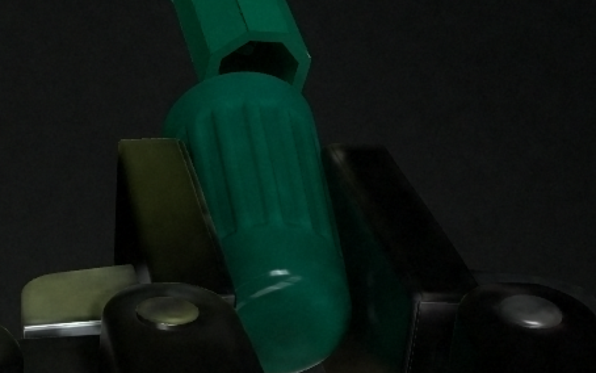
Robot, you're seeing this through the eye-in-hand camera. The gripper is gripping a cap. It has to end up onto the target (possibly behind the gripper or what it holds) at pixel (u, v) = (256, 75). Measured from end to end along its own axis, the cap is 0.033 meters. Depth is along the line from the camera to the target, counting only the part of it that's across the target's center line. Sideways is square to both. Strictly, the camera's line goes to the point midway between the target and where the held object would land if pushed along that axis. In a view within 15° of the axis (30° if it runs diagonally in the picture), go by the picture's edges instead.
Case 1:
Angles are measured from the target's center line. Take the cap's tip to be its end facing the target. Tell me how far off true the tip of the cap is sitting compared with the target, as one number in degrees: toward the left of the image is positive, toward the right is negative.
-4°

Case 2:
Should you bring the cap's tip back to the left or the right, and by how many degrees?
The left, 4°

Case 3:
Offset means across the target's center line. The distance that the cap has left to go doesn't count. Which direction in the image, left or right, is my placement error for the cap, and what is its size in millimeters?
Left, 4.5 mm

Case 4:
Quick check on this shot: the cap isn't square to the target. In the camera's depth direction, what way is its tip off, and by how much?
Away from the camera, 4°

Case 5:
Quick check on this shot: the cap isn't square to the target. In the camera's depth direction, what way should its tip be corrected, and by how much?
Toward the camera, 4°
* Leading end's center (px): [235, 134]
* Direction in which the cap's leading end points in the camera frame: [0.00, -0.62, 0.78]
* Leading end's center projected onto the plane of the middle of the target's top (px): [218, 84]
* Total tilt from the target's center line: 6°
